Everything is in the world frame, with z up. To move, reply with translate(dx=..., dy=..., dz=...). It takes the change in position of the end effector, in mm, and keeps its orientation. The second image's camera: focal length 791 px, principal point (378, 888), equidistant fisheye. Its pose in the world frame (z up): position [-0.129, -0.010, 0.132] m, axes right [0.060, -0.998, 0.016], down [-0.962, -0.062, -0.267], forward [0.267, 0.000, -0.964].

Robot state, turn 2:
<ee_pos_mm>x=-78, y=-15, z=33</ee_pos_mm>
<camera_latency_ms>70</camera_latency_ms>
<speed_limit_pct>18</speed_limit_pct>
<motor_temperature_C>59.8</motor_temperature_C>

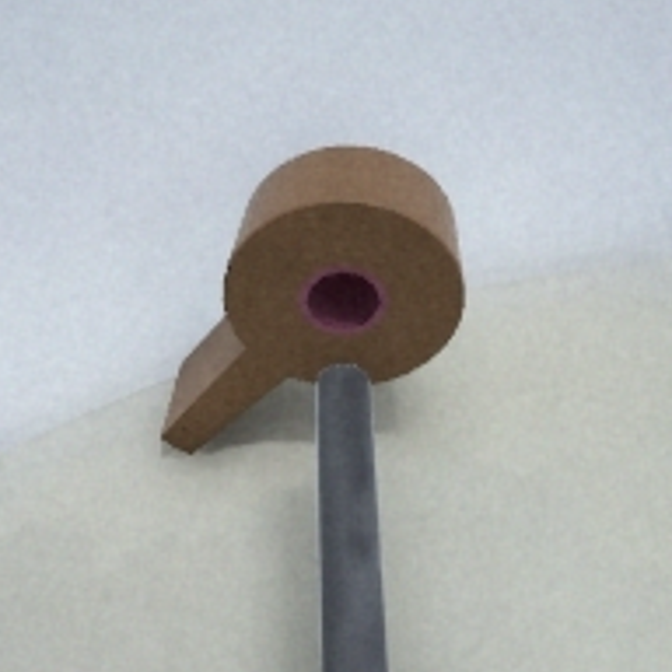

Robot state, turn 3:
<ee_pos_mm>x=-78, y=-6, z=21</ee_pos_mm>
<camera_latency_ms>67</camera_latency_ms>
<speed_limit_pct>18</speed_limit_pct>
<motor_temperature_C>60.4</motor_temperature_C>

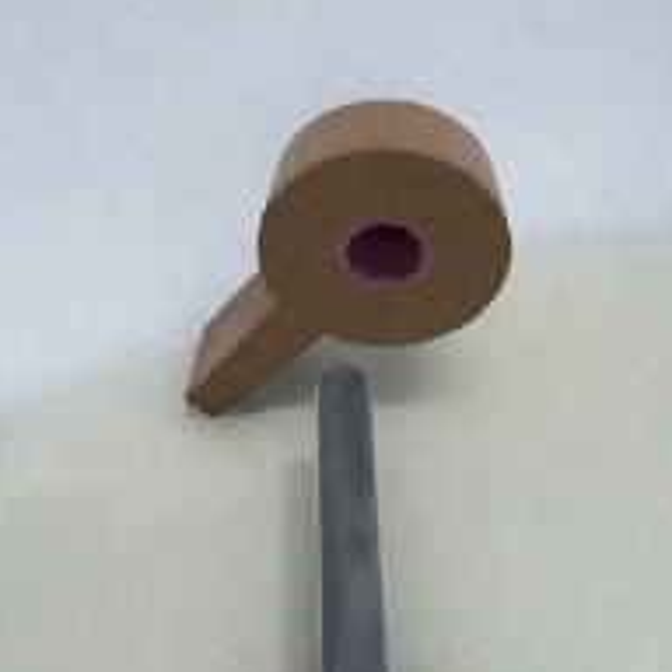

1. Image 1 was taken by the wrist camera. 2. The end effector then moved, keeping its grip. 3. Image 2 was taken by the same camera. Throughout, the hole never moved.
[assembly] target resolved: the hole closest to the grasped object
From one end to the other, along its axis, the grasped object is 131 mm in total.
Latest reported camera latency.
67 ms
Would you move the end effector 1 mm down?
translate(dx=0, dy=0, dz=-1)
